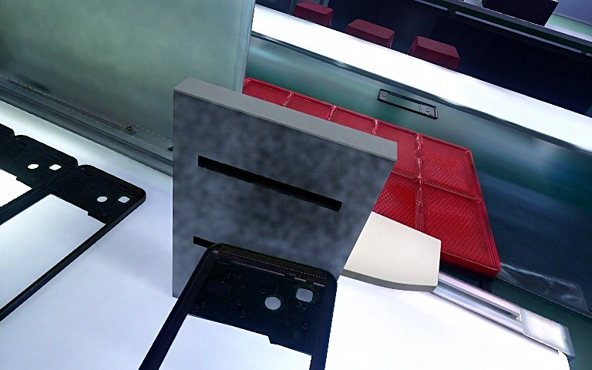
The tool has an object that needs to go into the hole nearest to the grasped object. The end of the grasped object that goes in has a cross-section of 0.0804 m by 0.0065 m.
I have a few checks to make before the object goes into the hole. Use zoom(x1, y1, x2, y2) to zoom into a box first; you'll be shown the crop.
zoom(150, 90, 430, 370)
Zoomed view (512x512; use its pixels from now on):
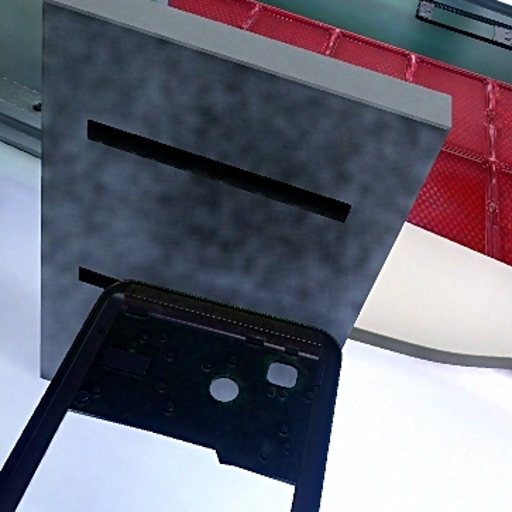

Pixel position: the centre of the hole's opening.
[185, 309]

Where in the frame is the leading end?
[226, 308]

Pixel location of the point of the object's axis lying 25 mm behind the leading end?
[204, 370]

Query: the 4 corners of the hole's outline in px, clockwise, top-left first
[79, 266], [296, 339], [291, 352], [78, 280]

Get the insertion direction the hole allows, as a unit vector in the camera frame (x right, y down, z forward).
[0.22, -0.58, 0.78]

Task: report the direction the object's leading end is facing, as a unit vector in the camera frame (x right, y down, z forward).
[0.21, -0.58, 0.78]

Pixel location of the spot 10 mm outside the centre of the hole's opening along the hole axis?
[176, 330]

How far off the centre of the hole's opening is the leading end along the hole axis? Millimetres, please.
6.8 mm

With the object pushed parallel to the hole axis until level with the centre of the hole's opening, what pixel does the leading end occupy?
[231, 294]

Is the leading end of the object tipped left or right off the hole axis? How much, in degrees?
1 degree left

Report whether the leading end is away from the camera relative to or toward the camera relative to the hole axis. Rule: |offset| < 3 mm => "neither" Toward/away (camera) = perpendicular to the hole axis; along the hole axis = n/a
toward

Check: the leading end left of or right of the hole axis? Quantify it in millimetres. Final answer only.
13.0 mm right

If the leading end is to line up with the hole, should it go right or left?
left

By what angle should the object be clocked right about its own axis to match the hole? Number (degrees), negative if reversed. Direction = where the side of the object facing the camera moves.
5

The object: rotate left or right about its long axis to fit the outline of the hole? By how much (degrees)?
5 degrees right
